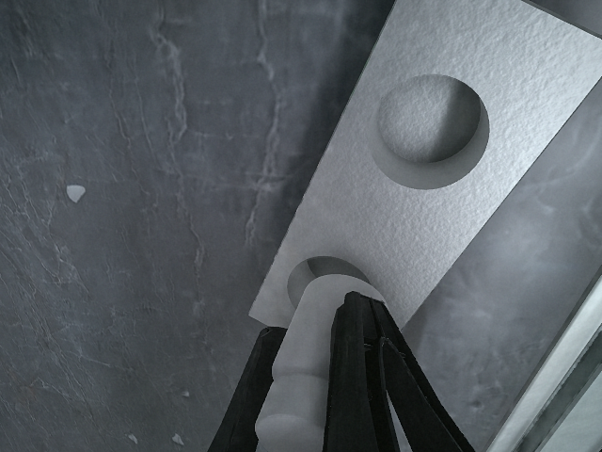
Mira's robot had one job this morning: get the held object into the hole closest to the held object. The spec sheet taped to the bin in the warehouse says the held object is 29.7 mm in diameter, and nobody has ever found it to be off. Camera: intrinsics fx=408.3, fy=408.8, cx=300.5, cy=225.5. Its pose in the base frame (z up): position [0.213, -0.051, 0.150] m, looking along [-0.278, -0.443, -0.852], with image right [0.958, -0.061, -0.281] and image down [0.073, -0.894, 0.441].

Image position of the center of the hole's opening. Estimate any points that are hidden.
(329, 294)
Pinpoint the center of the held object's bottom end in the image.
(346, 303)
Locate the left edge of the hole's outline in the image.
(288, 279)
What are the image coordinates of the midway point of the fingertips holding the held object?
(319, 323)
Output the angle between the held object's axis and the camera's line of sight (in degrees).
47°
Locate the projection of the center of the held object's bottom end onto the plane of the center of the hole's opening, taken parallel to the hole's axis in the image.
(348, 295)
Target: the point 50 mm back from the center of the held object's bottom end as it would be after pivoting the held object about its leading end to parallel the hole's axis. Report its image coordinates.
(307, 428)
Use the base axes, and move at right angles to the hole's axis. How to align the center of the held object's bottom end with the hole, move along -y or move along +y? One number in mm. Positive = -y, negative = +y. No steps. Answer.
0.6
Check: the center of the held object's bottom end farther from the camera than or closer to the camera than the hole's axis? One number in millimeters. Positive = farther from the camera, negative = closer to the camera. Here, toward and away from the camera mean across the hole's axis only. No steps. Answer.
-2.5
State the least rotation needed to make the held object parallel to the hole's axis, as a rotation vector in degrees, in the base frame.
[-8, 2, 0]
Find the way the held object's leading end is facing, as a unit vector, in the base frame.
[0.03, 0.14, -0.99]
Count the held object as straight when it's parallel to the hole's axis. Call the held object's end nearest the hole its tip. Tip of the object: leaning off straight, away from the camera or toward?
Toward
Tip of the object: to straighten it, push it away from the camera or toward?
Away
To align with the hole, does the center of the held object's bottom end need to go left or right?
left
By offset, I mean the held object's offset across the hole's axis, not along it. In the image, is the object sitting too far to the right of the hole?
Yes
